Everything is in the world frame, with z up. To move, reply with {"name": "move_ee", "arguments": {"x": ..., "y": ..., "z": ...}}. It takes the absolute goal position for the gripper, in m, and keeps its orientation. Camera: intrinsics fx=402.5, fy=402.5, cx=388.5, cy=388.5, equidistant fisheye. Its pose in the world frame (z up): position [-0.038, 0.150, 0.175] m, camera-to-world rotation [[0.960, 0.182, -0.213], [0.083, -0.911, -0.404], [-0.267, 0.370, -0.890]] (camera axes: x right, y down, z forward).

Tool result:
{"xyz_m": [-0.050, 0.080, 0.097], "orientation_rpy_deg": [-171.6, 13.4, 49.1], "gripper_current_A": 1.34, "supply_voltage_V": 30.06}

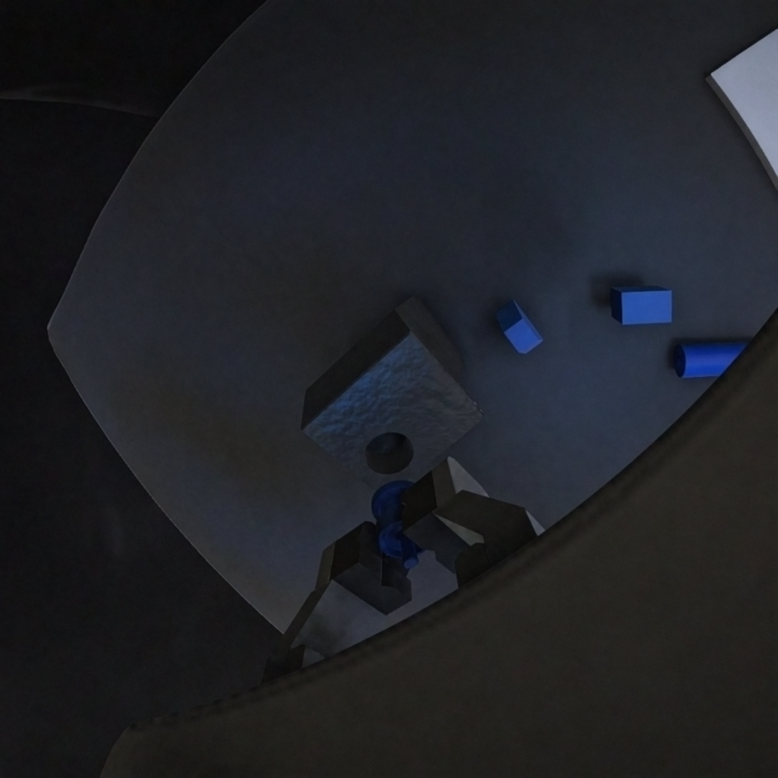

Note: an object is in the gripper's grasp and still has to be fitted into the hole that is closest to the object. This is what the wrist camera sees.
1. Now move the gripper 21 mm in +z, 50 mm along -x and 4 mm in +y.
{"name": "move_ee", "arguments": {"x": -0.100, "y": 0.084, "z": 0.118}}
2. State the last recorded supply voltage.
30.06 V
